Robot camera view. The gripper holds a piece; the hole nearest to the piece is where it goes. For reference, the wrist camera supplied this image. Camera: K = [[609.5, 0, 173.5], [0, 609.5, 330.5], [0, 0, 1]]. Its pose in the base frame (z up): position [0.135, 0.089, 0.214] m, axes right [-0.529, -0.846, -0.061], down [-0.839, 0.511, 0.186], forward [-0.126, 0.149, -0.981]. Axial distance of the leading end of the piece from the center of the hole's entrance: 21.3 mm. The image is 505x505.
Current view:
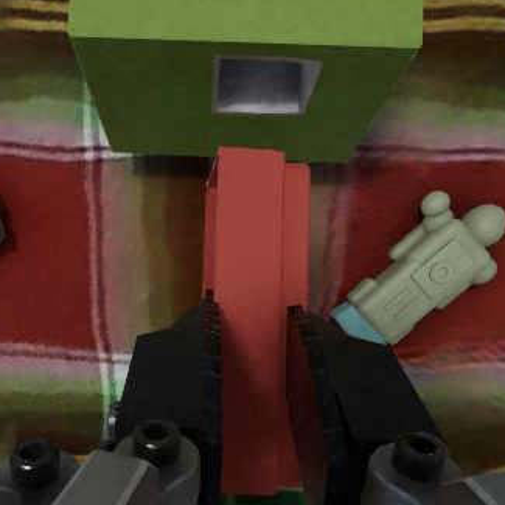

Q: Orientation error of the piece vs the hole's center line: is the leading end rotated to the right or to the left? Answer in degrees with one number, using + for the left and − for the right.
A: +1
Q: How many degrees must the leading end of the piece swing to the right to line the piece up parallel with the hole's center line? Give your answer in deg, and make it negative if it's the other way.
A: +1
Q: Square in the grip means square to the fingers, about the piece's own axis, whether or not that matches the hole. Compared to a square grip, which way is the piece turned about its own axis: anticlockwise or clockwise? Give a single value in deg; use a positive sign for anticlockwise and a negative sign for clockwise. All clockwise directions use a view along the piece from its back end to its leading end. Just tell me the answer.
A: -6
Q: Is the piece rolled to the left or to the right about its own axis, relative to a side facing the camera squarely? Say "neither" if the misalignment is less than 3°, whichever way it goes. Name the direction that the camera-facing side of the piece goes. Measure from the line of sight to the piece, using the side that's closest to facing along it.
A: Right
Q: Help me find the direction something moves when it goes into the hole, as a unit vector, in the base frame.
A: [0.79, -0.55, -0.28]
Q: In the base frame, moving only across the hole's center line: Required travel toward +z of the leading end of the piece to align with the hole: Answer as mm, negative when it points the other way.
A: -5.3
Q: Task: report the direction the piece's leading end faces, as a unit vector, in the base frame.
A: [0.80, -0.53, -0.29]
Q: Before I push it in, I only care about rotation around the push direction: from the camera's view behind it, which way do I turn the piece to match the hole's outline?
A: Counterclockwise
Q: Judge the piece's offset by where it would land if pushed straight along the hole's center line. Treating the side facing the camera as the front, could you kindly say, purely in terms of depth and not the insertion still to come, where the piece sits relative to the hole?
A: In front of it
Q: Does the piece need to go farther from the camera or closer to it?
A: Farther from the camera, by 5.6 mm.
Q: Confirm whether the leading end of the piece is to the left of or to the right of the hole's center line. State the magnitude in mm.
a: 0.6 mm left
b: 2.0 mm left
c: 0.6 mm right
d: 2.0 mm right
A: a
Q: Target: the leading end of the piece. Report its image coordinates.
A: [255, 170]
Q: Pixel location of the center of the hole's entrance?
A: [262, 88]
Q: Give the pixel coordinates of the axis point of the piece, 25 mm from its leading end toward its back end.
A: [251, 284]
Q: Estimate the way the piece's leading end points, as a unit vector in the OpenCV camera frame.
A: [0.04, -0.99, 0.10]
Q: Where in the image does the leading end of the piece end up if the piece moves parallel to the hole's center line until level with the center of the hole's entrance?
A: [260, 76]
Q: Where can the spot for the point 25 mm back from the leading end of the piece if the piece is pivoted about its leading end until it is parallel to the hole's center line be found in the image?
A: [249, 284]
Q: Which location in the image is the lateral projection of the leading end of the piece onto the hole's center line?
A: [257, 179]
